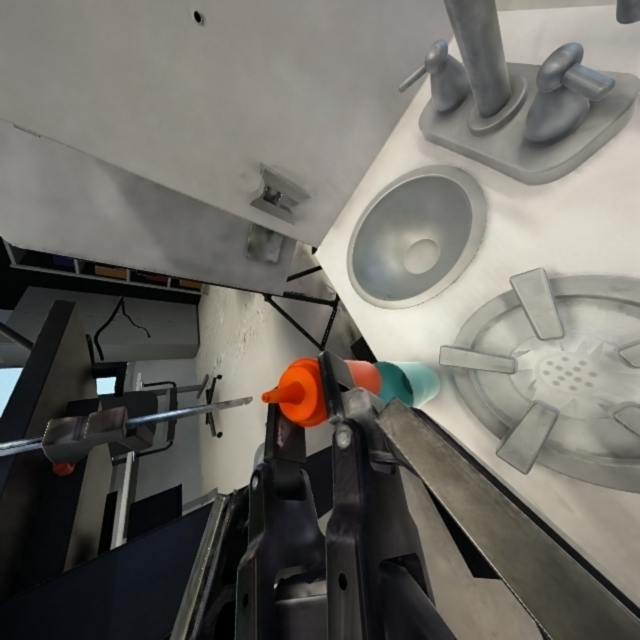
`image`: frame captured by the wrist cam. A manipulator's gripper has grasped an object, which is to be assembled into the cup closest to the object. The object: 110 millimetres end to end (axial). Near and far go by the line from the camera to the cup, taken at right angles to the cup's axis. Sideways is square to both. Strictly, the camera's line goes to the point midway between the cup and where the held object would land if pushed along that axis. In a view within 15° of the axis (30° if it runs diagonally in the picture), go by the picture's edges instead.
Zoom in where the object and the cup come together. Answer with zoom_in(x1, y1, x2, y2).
zoom_in(190, 200, 490, 500)
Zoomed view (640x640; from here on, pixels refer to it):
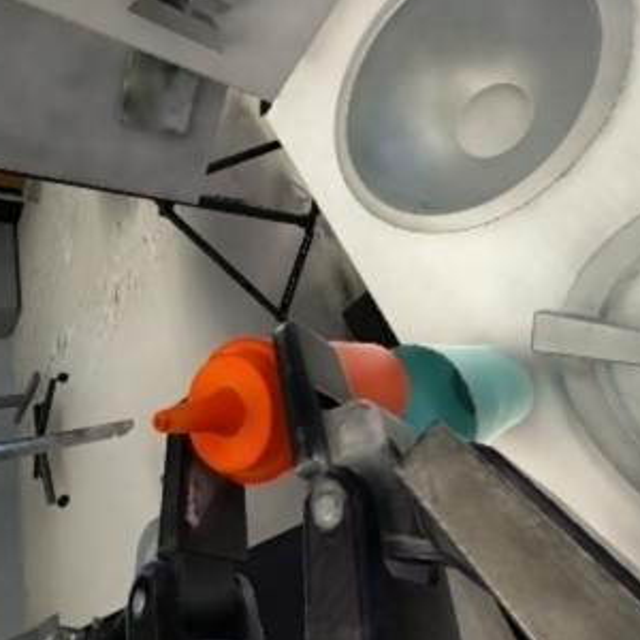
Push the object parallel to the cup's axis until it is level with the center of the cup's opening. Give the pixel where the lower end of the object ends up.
x=378, y=383
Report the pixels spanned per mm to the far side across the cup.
2.2
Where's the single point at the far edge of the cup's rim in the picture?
x=372, y=414
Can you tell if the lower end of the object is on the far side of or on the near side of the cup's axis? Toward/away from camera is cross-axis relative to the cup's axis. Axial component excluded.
far side
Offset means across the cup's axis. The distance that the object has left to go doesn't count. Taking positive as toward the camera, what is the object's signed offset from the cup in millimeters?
-14.6 mm
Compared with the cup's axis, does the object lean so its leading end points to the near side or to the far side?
far side
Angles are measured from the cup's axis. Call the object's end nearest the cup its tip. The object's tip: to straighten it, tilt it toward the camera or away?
Toward, by 16°.
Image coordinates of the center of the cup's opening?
x=416, y=405
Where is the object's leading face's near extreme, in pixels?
x=407, y=375
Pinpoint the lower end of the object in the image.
x=368, y=385
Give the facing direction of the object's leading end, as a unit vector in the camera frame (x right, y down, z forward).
[0.55, 0.18, 0.81]
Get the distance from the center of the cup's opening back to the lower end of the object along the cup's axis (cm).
0.70 cm
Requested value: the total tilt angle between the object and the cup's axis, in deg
16 deg
